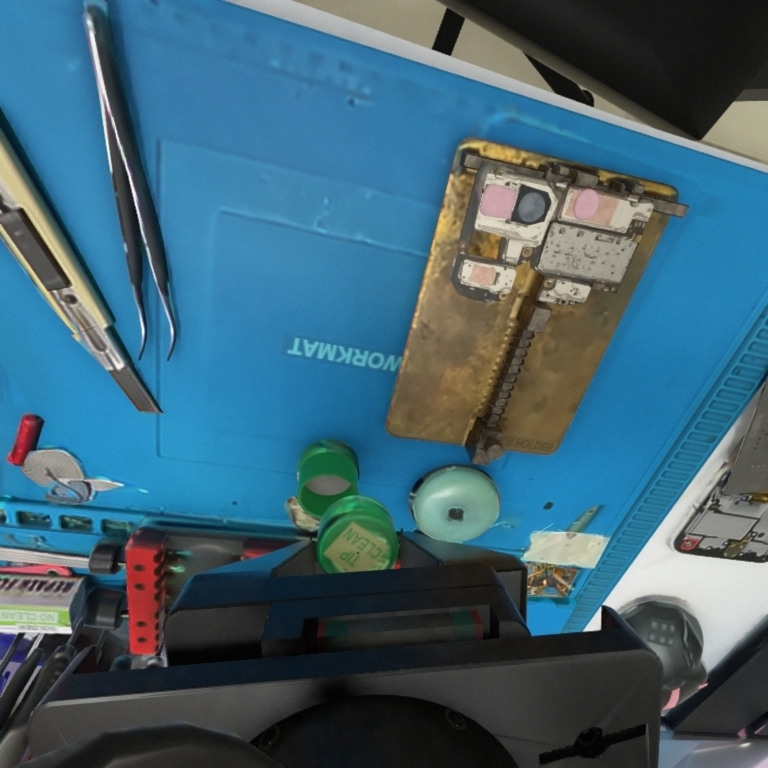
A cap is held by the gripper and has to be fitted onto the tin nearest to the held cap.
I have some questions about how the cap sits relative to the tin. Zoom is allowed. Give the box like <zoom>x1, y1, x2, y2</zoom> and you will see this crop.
<zoom>310, 440, 490, 620</zoom>
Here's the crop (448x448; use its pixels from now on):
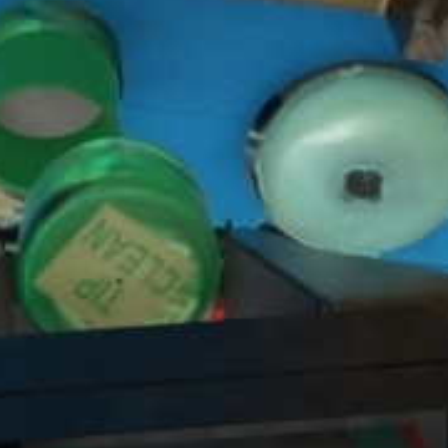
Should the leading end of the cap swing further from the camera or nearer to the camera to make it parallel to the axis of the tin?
Nearer
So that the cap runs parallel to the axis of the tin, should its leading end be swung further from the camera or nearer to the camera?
Nearer
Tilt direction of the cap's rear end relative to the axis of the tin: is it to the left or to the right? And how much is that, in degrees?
1° left
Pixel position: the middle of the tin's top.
(45, 140)
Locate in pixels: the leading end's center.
(116, 228)
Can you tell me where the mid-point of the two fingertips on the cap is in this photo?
(117, 278)
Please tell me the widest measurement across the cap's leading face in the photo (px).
191
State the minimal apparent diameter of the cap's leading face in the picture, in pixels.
178
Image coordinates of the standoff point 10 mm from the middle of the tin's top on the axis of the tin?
(44, 183)
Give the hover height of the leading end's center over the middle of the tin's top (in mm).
20.9
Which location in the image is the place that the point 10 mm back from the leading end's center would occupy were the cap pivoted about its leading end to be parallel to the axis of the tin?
(118, 279)
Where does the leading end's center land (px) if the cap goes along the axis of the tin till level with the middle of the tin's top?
(111, 135)
